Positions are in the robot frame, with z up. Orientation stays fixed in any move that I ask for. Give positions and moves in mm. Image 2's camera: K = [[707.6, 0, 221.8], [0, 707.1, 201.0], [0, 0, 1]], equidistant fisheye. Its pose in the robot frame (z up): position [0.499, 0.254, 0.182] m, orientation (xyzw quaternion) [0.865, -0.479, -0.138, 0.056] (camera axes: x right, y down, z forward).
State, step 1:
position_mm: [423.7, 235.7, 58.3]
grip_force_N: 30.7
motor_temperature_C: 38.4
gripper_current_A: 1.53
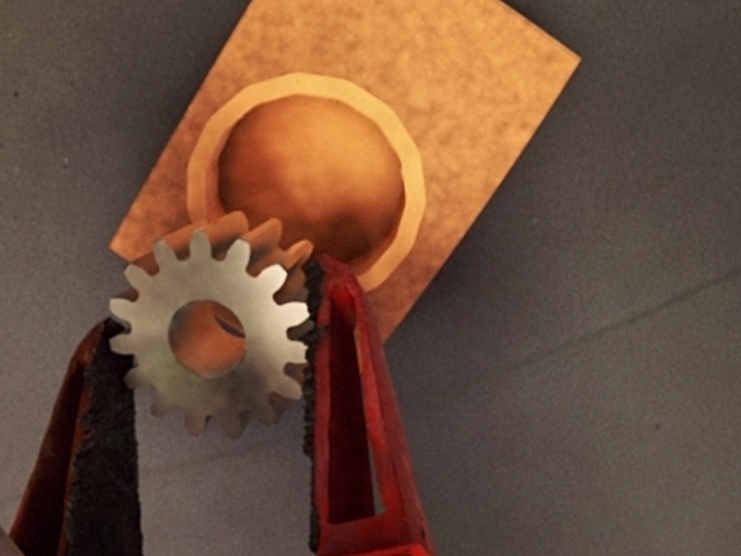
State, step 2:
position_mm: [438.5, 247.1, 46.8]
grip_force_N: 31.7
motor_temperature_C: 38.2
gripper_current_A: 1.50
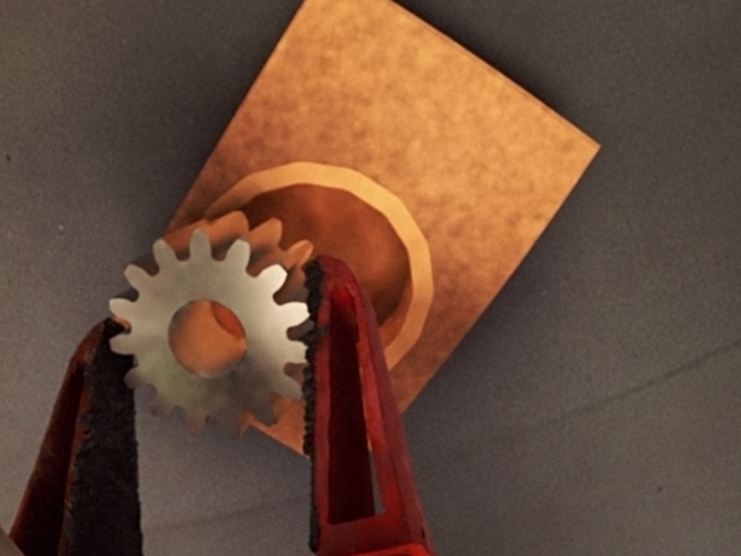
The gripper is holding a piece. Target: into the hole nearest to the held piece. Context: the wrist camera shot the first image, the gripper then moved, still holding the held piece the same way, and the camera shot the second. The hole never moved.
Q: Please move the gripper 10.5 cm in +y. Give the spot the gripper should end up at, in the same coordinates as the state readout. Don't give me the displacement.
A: [438.5, 352.1, 46.8]
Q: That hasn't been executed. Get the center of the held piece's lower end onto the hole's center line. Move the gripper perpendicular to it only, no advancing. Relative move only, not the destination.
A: [10.1, -10.0, 0.0]
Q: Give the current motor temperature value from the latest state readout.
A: 38.2 C
